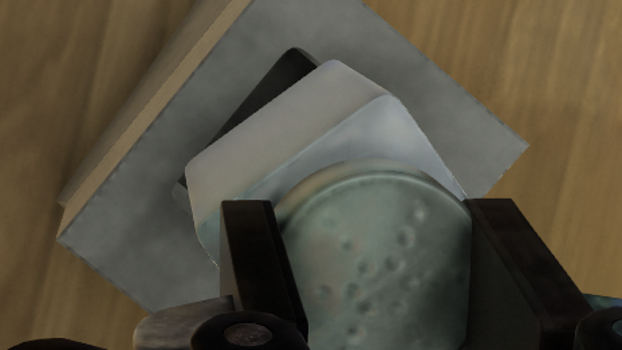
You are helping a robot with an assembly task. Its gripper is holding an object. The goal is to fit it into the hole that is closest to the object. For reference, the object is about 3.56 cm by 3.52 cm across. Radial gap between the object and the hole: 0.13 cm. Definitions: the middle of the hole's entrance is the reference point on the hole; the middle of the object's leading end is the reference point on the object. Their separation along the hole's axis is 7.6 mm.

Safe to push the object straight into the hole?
No. Twist the object 14° counterclockwise, as seen from its tail end. Then slide it straight in.
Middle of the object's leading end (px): [311, 187]
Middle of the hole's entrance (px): [305, 181]
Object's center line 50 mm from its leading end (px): [358, 255]
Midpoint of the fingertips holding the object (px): [361, 265]
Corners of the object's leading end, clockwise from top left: [178, 167], [335, 52], [443, 207], [288, 314]
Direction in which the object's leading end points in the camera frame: [0.00, -0.24, 0.97]
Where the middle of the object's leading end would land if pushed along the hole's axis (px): [305, 180]
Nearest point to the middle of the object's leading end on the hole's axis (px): [310, 188]
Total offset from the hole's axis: 0.3 mm
